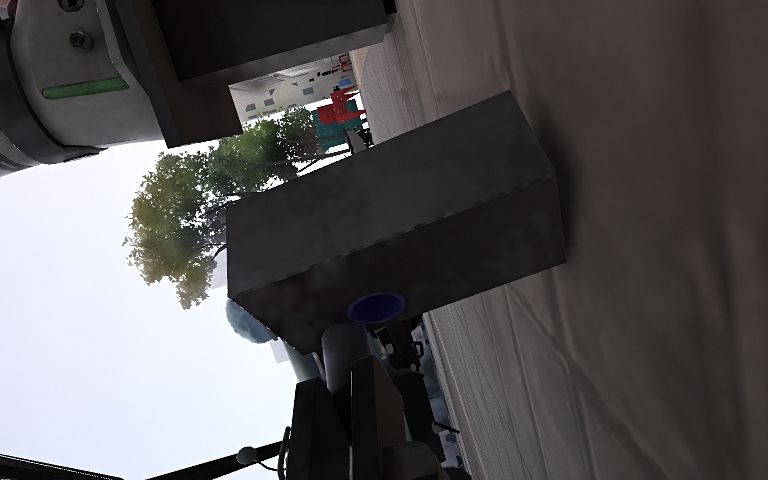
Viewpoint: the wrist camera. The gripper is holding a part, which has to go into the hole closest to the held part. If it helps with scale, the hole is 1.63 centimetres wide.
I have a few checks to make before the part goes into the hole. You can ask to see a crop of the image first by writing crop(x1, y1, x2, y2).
crop(200, 210, 420, 430)
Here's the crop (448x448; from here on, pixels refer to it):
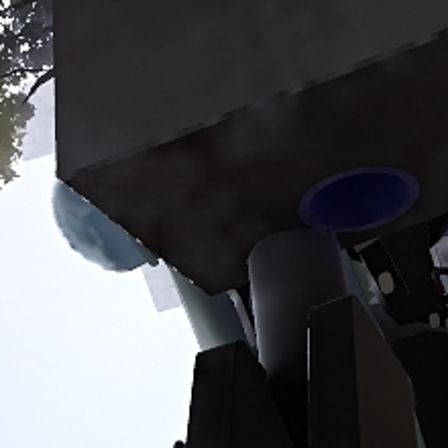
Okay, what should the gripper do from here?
Move the part 11.5 mm right and 3.0 mm towards the camera. Then slide it straight in.
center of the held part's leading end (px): (293, 243)
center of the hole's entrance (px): (359, 200)
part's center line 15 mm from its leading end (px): (307, 331)
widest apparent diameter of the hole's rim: 103 px
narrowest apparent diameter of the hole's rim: 51 px
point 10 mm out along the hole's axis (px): (371, 256)
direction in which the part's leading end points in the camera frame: [-0.18, -0.78, 0.60]
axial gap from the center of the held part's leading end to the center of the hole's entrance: 3.3 mm
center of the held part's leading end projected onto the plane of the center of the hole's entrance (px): (290, 224)
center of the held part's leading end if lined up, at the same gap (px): (363, 219)
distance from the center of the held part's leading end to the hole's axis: 11.9 mm
